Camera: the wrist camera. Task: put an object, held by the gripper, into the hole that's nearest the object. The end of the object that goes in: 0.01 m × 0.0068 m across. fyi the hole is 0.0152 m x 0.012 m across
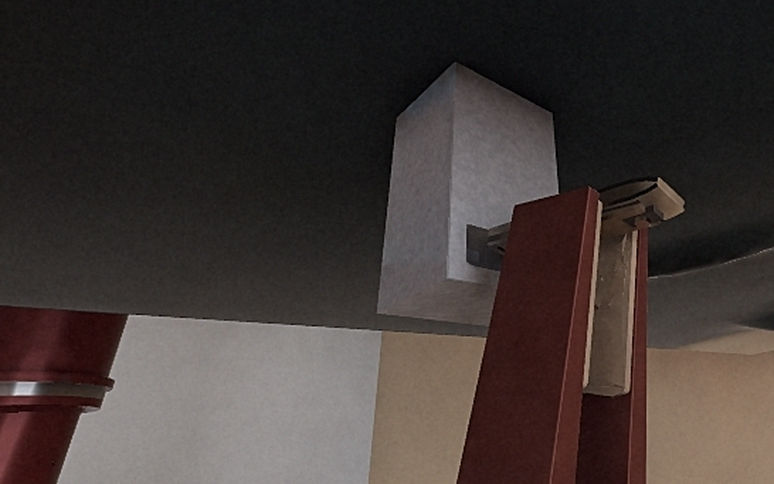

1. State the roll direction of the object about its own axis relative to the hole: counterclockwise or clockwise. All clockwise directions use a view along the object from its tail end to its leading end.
clockwise

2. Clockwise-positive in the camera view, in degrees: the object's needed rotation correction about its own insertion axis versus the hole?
-10°

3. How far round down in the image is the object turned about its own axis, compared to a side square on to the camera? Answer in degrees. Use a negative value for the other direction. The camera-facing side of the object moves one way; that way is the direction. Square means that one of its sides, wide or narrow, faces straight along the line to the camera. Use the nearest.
-34

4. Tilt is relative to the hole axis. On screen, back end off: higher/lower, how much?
Lower, 9°

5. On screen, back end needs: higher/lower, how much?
Higher, 9°

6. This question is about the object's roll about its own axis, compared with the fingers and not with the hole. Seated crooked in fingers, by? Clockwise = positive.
+6°
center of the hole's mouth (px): (488, 249)
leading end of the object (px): (498, 244)
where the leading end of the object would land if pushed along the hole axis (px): (489, 249)
